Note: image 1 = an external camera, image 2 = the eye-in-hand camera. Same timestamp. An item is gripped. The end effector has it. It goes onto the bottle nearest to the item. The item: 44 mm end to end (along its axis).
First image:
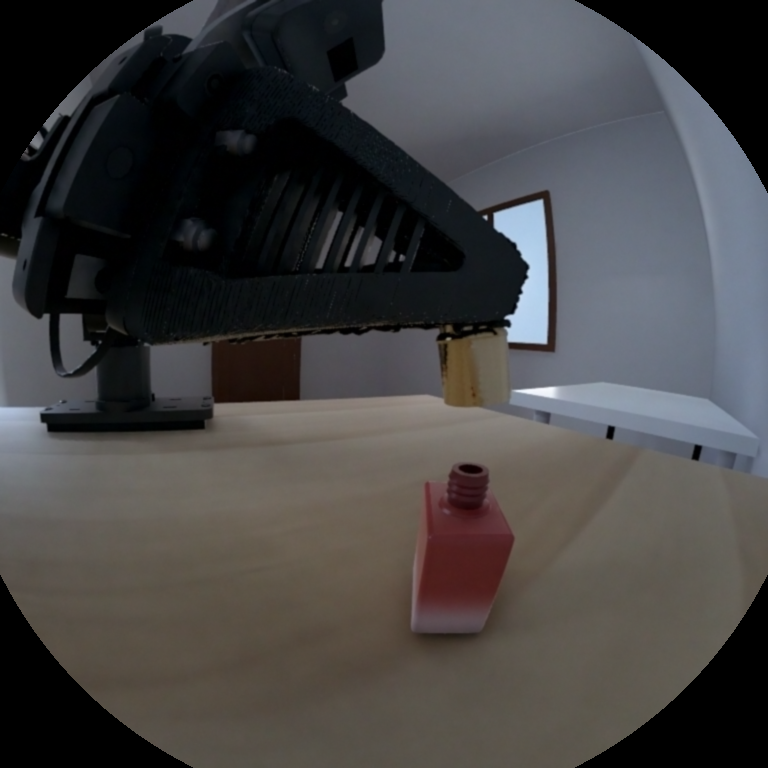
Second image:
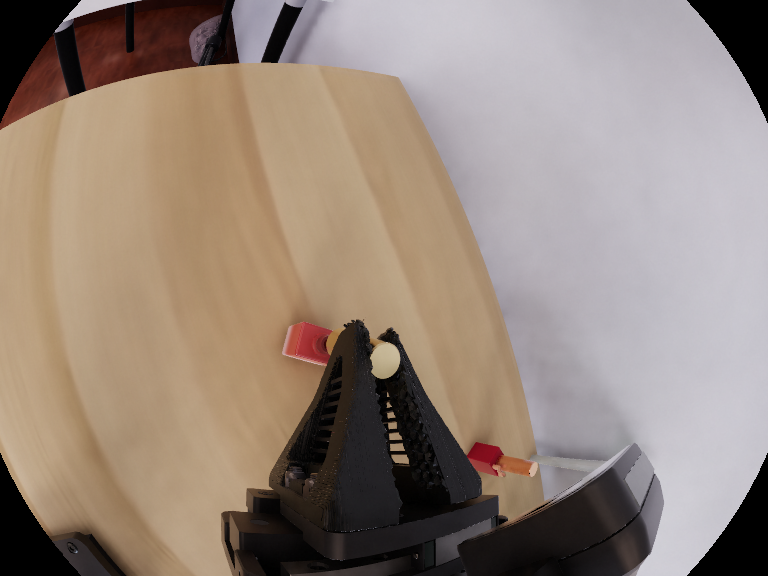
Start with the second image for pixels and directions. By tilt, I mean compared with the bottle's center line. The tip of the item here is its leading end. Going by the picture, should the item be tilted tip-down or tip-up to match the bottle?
tip-down
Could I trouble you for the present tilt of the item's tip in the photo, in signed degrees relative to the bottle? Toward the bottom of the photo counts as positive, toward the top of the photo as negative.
-11°
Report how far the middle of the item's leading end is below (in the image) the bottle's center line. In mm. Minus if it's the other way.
0
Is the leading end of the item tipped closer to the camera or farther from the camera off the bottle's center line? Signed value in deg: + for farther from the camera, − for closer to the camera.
+2
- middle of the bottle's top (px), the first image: (470, 468)
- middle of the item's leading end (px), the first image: (477, 398)
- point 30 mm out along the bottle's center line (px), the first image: (483, 353)
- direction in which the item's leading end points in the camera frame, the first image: [0.14, 0.98, 0.14]
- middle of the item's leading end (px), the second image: (341, 344)
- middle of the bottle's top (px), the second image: (329, 344)
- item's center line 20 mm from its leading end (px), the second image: (358, 351)
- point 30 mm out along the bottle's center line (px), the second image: (351, 342)
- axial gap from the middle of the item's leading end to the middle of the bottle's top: 19 mm
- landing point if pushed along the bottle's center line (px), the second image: (328, 345)
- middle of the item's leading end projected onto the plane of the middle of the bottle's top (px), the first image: (469, 468)
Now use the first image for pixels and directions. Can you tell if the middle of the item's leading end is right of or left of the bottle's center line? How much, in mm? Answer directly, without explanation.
0 mm
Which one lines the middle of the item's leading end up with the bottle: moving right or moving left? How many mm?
0 mm
